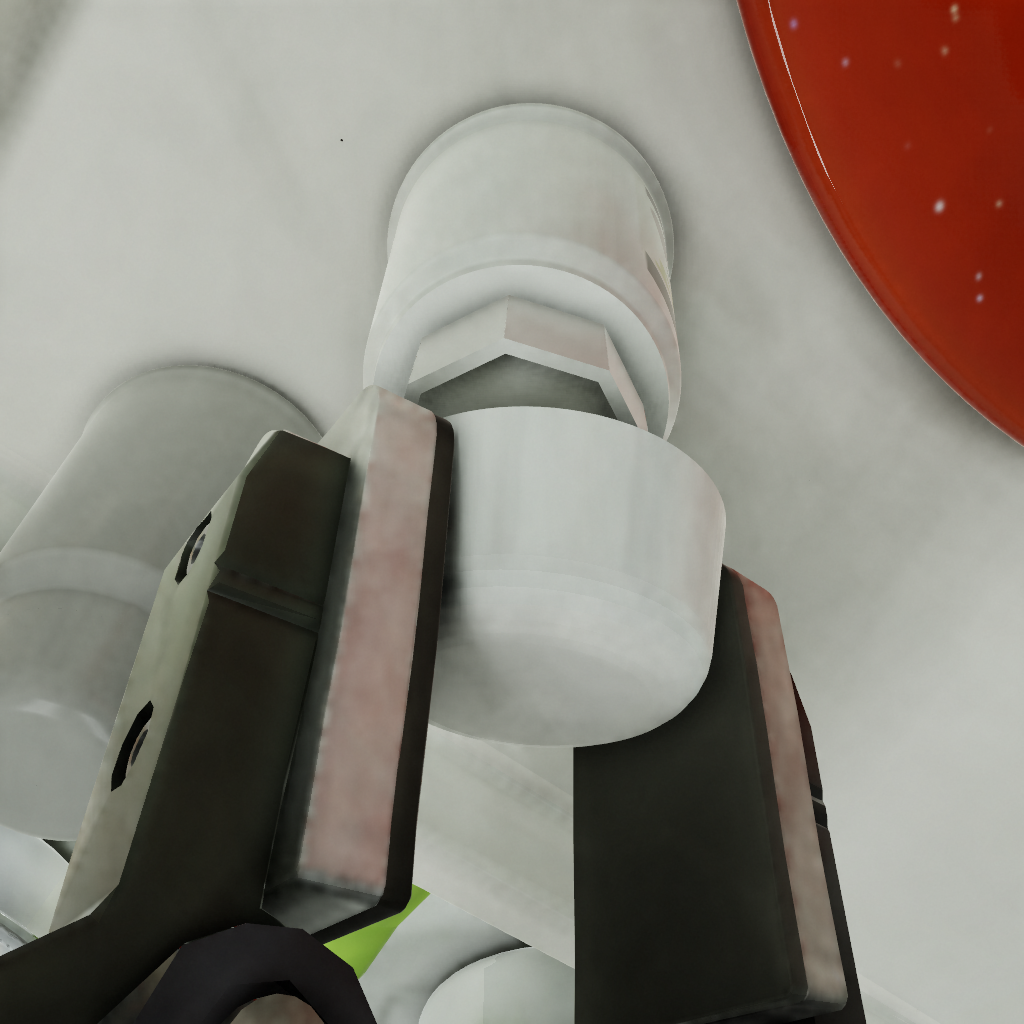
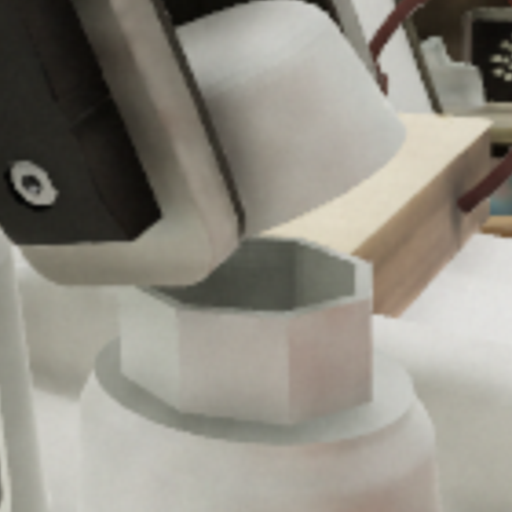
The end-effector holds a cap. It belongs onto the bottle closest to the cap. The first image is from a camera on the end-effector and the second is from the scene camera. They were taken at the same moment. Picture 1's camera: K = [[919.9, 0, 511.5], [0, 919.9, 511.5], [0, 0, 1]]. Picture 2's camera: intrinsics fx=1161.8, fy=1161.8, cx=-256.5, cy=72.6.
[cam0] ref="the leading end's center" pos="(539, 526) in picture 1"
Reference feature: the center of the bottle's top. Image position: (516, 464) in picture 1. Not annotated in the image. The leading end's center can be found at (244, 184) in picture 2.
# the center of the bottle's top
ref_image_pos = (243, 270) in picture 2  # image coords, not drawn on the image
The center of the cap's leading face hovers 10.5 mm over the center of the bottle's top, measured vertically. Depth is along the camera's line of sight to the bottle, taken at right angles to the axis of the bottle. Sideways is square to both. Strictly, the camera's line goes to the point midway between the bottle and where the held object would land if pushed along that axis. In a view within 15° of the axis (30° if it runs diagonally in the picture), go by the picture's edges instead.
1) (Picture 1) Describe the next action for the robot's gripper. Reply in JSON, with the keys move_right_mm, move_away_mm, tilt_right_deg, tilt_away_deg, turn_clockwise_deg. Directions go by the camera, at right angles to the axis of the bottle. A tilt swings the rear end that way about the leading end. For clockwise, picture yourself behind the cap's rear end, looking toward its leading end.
{"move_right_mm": -2.4, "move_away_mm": -0.1, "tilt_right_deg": 2, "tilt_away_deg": -23, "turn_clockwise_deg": 0}

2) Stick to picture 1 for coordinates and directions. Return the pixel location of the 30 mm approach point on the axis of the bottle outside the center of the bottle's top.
(502, 677)

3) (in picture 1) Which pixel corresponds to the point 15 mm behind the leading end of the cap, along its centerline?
(526, 683)

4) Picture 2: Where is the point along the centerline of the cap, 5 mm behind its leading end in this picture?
(222, 142)

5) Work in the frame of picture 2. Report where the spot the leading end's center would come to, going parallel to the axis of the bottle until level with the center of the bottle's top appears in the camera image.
(246, 278)

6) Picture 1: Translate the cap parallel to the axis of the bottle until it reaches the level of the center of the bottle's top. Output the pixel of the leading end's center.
(541, 466)
